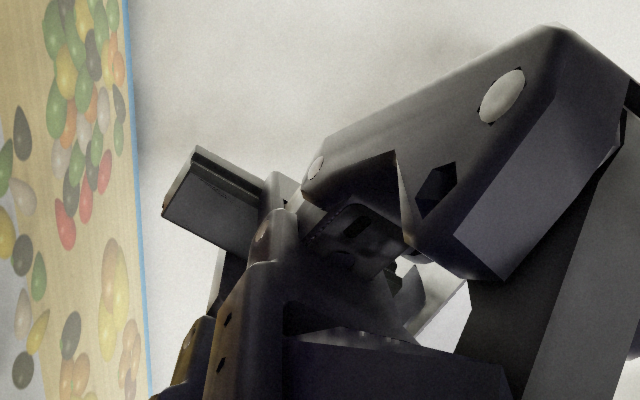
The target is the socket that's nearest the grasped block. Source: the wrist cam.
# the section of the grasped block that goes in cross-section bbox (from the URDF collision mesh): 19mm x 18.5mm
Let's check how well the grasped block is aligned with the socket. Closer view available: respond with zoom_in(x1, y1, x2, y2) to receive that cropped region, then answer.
zoom_in(170, 80, 490, 400)
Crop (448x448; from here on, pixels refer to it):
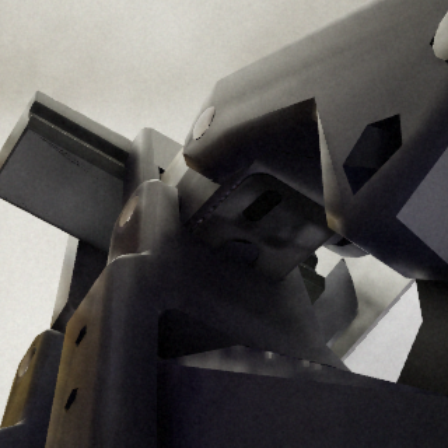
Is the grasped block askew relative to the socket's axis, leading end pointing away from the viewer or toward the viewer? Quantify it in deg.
8° away
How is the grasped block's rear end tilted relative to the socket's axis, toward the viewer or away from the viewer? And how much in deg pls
8° toward
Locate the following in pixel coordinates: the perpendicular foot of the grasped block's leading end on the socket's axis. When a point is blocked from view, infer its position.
(305, 309)
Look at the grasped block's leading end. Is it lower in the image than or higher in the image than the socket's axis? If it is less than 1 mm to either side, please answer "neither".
Higher
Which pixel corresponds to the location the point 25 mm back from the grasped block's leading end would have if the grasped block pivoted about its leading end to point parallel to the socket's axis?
(199, 233)
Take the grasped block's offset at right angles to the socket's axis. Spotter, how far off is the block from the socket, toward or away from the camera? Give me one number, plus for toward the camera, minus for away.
-9.3 mm
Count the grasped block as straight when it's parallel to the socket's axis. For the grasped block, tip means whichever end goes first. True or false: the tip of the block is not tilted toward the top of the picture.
False
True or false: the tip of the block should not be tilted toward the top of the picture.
True
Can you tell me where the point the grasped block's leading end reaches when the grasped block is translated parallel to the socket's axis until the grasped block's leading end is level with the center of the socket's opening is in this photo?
(309, 300)
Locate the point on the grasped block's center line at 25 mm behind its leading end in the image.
(200, 243)
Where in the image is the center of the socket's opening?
(320, 319)
